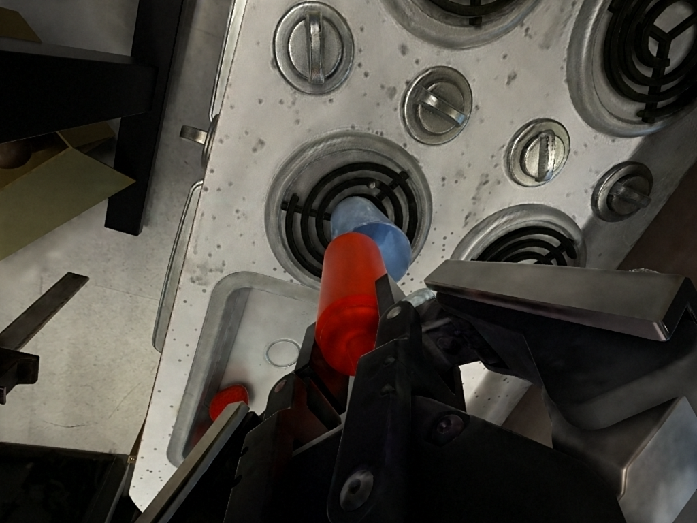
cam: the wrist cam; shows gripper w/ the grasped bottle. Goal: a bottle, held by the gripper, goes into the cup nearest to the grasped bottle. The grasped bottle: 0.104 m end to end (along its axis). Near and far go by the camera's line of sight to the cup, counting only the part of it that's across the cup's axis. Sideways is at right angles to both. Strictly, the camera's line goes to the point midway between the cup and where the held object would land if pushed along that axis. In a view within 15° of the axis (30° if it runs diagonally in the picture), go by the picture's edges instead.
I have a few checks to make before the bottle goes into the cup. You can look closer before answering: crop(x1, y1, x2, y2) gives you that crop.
crop(180, 160, 440, 420)
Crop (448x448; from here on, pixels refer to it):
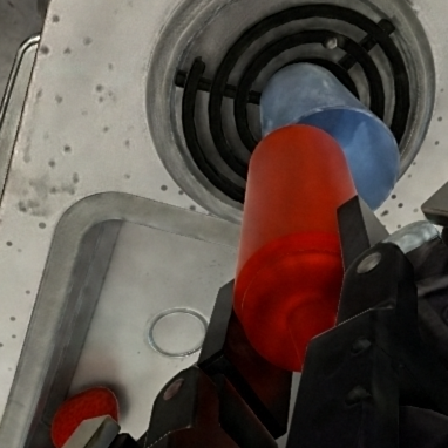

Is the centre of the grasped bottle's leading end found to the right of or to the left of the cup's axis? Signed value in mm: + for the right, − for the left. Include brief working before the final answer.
Leading end at (298, 170), cup at (333, 170)
Gap along the axis ≈ 5.5 mm
Pushed straight in, it lands at (295, 163)
Its miss has a component of 32.1 px to the left
Scale that way ≈ 2.87 px/mm
Offset = 32.1 / 2.87 = 11.2 mm
Answer: -11.2

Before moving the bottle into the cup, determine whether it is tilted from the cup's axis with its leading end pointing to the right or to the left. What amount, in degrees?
5° right

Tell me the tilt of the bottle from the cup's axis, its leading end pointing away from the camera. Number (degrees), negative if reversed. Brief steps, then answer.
Leading end at (298, 170)
50 mm back along its center line: (304, 237)
If it were straight, that would be at (327, 250)
The difference has a component of 19.9 px nearer to the camera
At about 3.14 px/mm, that's 19.9 / 3.14 = 6.3 mm
Its back end leans asin(6.3 / 50) = 7° that way, so its leading end points further from the camera
Answer: 7

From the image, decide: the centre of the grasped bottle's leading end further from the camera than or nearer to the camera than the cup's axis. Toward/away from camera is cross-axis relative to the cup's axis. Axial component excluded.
nearer

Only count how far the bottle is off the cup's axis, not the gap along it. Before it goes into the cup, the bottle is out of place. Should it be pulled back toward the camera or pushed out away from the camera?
Pushed out

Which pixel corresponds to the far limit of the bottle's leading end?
(315, 211)

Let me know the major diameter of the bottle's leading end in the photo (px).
98

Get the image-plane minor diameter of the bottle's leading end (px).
91

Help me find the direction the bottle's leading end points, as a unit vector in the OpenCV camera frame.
[-0.02, -0.36, 0.93]
